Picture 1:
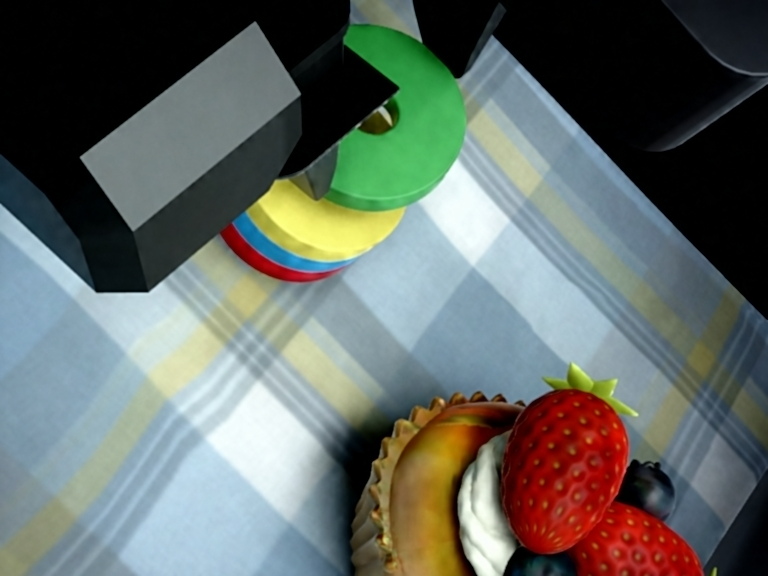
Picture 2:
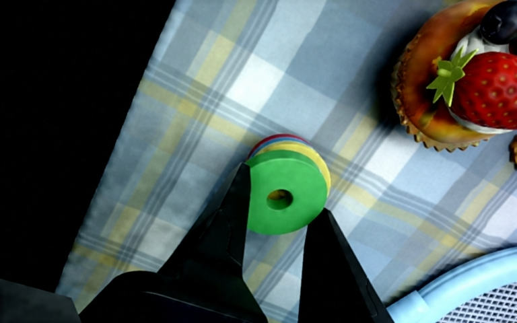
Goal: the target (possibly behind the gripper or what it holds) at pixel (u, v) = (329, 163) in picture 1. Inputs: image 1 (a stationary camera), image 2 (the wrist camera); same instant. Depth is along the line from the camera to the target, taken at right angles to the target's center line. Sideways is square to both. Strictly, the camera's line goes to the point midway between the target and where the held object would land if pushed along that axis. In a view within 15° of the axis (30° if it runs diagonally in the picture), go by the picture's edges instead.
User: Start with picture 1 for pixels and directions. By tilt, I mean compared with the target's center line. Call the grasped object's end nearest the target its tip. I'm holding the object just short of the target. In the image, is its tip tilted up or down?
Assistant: Down

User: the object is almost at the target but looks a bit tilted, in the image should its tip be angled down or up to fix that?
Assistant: its tip should be angled up.

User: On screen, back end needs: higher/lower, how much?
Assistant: Lower, 10°

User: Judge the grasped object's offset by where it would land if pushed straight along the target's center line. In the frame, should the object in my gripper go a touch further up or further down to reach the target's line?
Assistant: down

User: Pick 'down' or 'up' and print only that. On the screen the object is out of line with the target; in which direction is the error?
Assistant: up

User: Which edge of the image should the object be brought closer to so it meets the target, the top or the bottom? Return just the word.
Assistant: bottom

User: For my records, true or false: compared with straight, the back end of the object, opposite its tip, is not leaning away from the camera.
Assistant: True

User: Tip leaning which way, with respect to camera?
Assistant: Away from the camera.

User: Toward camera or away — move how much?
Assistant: 7 mm toward the camera.
